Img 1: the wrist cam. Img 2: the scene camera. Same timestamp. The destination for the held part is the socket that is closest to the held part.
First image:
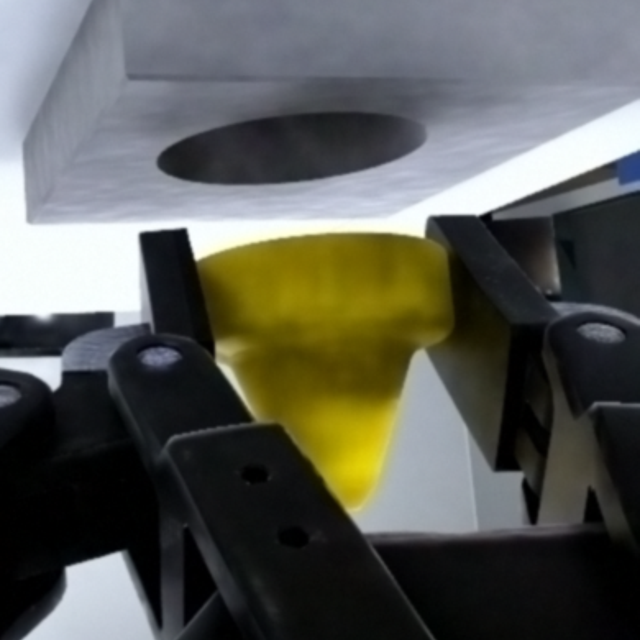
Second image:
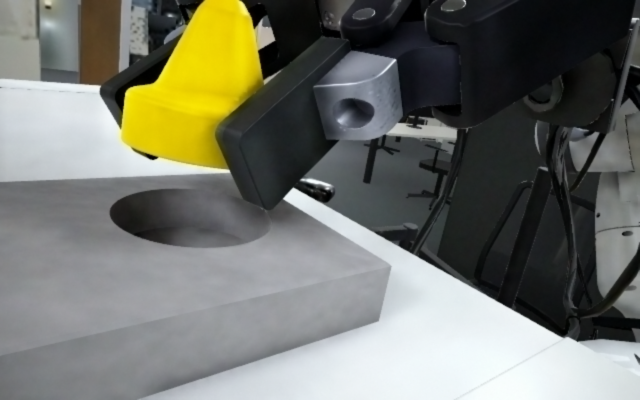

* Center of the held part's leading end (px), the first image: (311, 266)
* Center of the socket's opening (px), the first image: (289, 152)
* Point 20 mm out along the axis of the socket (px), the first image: (301, 285)
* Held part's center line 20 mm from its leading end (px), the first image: (324, 402)
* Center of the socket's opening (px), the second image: (194, 214)
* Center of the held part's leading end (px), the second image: (204, 150)
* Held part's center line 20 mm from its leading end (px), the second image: (217, 66)
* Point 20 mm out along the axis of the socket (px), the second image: (201, 138)
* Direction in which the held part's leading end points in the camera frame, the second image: [-0.20, 0.95, 0.24]
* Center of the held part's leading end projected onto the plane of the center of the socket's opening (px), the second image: (198, 216)
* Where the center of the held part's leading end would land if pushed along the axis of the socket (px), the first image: (301, 152)
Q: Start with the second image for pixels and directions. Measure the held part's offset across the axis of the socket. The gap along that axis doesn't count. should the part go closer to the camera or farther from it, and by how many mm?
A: farther from the camera, 1.3 mm
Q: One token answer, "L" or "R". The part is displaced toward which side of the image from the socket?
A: R
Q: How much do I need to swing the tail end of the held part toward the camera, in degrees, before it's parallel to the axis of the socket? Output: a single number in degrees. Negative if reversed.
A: 4
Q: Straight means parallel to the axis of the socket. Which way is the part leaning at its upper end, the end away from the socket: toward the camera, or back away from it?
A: Back away from it
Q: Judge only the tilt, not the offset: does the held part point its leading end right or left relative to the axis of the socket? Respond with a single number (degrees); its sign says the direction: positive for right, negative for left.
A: -3
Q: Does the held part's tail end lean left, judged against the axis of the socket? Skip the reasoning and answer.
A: No
